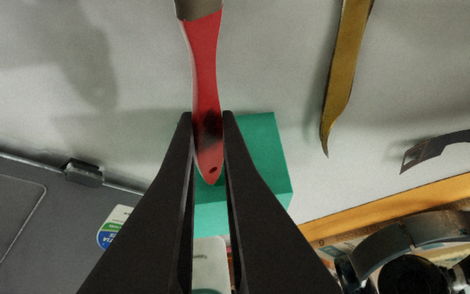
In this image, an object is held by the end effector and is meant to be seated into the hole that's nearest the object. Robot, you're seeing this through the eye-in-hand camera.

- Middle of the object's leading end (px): (211, 180)
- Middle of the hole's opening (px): (226, 179)
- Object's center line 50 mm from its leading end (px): (206, 118)
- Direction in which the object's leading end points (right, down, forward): [-0.02, 0.51, 0.86]
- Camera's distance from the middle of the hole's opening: 17.7 cm
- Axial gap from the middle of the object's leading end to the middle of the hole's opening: 2.1 mm
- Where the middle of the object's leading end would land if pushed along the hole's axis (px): (211, 182)

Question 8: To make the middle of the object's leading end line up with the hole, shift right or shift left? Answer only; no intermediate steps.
Right

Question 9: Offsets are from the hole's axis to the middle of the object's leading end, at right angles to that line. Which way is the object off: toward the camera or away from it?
Toward the camera, 0.8 mm.

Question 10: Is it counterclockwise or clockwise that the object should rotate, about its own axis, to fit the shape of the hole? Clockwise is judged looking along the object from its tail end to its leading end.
Clockwise

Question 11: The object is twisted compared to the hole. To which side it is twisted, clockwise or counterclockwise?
Counterclockwise

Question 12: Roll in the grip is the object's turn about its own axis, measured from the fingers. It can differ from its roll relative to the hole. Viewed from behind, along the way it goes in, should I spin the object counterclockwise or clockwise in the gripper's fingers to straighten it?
clockwise

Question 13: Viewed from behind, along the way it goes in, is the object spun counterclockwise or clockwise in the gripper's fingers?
counterclockwise

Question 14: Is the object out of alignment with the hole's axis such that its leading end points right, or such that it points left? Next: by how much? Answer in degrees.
Left, 1°
